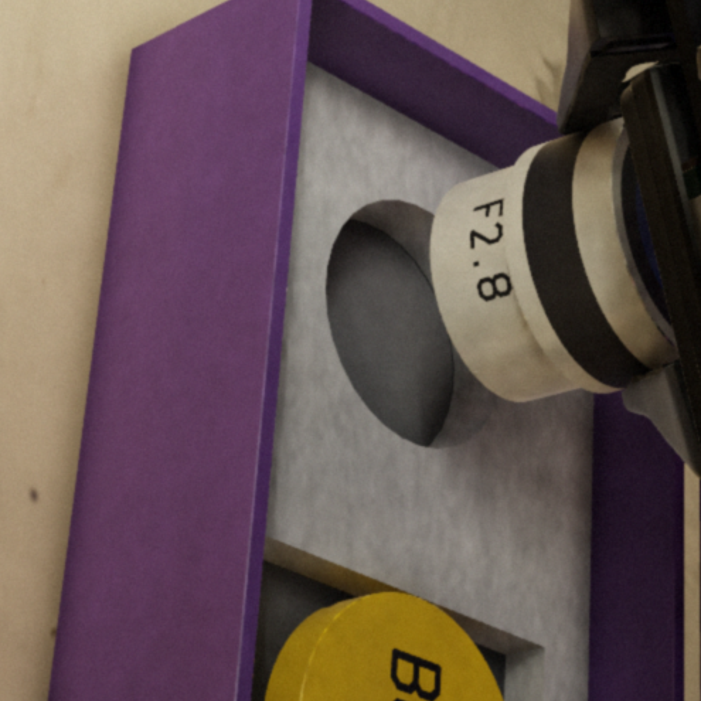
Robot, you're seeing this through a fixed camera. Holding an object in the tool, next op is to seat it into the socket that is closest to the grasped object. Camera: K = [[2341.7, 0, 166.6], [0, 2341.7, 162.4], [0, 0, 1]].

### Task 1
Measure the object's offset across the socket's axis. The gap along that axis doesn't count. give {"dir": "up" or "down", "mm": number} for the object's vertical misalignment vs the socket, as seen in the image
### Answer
{"dir": "up", "mm": 1.0}
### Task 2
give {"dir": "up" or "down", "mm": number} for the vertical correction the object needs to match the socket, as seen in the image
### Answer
{"dir": "down", "mm": 1.0}
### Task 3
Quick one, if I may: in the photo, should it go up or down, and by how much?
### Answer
Down, 1.0 mm
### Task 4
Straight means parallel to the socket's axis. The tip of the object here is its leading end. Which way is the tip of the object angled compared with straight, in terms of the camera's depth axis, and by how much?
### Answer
Toward the camera, 6.7°
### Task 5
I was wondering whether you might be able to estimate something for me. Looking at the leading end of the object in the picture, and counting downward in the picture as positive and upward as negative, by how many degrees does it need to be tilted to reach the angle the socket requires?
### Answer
+2.2°
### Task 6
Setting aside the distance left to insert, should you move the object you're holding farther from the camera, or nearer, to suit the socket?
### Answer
Farther
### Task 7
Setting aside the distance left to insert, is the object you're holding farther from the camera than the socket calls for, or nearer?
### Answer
Nearer
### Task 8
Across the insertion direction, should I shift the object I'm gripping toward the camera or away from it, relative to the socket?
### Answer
I should shift it away from the camera.
